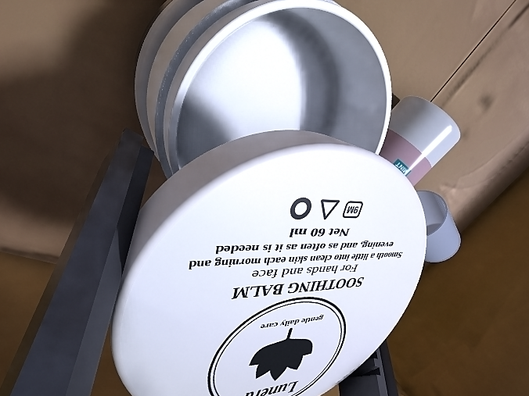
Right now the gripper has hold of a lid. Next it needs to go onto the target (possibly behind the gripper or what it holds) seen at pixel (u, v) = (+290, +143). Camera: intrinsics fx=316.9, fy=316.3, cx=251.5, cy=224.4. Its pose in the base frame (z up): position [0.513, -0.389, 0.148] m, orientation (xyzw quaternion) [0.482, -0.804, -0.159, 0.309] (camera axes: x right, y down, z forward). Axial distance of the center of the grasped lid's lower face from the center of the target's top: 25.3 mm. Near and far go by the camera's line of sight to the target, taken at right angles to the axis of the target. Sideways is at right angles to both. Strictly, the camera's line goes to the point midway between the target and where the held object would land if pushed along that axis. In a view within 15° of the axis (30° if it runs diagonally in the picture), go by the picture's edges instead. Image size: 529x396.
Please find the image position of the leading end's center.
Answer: [270, 279]
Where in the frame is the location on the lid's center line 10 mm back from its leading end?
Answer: [290, 307]
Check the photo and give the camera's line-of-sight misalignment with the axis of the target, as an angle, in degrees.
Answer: 34
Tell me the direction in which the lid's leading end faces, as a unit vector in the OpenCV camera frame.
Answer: [-0.37, -0.44, 0.82]
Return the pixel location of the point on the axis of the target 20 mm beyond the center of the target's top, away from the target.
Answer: [329, 176]
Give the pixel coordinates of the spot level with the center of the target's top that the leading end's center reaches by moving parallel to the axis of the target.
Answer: [237, 221]
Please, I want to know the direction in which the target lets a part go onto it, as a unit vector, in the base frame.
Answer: [0.00, 0.00, -1.00]
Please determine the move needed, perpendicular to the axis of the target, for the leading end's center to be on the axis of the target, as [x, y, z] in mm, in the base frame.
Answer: [14.6, -22.6, 0.0]
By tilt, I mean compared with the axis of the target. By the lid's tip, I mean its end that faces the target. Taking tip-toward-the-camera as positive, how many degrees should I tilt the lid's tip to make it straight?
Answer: 5 degrees
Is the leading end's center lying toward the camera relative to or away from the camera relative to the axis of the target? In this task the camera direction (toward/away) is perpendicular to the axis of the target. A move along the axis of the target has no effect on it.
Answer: away
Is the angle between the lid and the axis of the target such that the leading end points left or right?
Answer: left
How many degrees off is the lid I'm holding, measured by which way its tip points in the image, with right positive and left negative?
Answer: -6°
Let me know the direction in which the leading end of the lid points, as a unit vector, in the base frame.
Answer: [-0.11, 0.08, -0.99]
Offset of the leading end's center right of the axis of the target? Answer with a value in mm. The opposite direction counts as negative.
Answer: -25.3
